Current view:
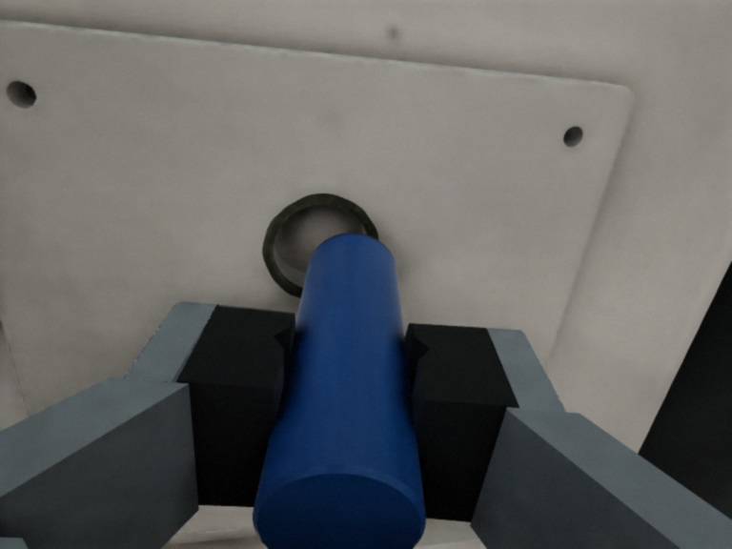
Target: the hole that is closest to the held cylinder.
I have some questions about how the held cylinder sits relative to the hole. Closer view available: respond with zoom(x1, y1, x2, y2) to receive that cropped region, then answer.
zoom(220, 40, 650, 470)
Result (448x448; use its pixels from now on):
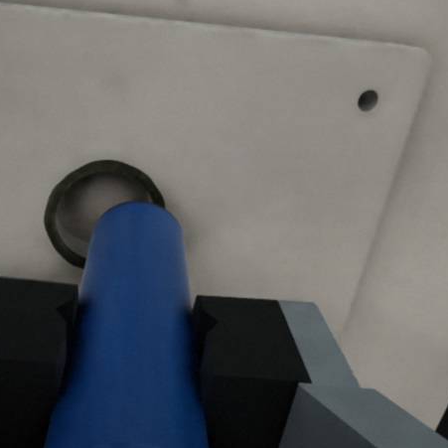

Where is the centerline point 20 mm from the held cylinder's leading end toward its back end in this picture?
(134, 310)

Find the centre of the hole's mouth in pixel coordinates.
(106, 219)

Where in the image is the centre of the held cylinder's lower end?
(137, 241)

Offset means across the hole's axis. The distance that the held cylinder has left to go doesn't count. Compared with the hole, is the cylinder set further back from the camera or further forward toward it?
Further back

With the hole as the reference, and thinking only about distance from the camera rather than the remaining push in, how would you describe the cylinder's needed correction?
Closer to the camera

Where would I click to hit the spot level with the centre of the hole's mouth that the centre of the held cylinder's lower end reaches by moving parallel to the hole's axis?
(133, 228)

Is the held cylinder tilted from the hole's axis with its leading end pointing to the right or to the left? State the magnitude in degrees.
right, 10 degrees

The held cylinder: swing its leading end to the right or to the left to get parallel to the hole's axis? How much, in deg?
left, 10 degrees

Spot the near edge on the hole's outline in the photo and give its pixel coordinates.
(92, 173)
